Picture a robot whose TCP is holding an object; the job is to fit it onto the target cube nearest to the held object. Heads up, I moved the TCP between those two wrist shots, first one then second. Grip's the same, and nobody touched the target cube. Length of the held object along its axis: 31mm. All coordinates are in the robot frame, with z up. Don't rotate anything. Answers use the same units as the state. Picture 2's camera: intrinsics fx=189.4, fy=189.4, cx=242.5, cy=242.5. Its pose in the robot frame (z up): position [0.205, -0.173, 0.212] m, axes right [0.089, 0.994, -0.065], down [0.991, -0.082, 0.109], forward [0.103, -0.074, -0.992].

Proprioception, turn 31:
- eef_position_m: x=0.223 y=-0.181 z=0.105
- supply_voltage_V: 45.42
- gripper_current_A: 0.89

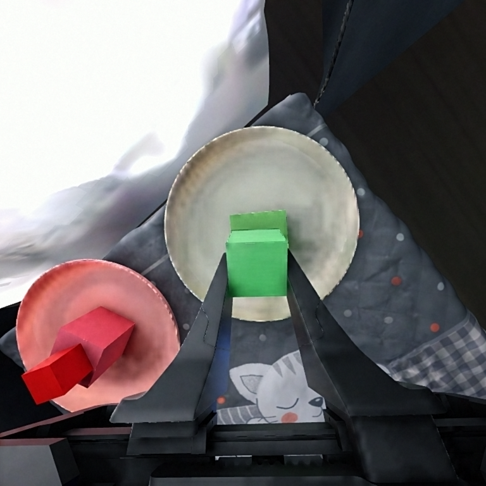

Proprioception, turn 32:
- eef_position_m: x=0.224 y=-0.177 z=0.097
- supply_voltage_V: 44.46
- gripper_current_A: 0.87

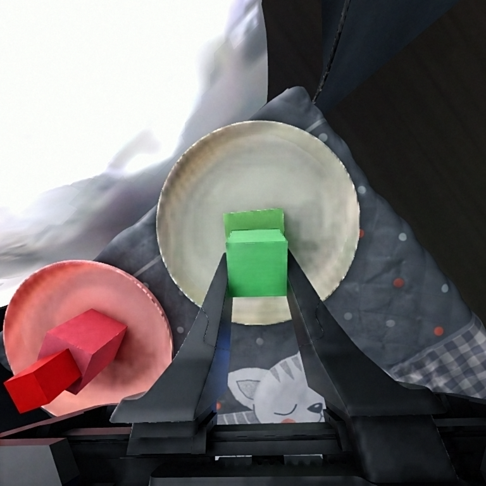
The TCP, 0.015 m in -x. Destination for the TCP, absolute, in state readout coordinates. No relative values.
x=0.209 y=-0.177 z=0.097
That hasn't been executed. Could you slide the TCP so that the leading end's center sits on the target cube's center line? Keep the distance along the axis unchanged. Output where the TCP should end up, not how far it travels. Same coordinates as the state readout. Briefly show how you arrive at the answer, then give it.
Now at x=0.224 y=-0.177 z=0.097
Move by x=-0.004 y=0.000 z=0.000
x: 0.224 - 0.004 = 0.220
y: -0.177 + 0.000 = -0.177
z: 0.097 + 0.000 = 0.097
So: x=0.220 y=-0.177 z=0.097
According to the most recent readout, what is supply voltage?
44.46 V
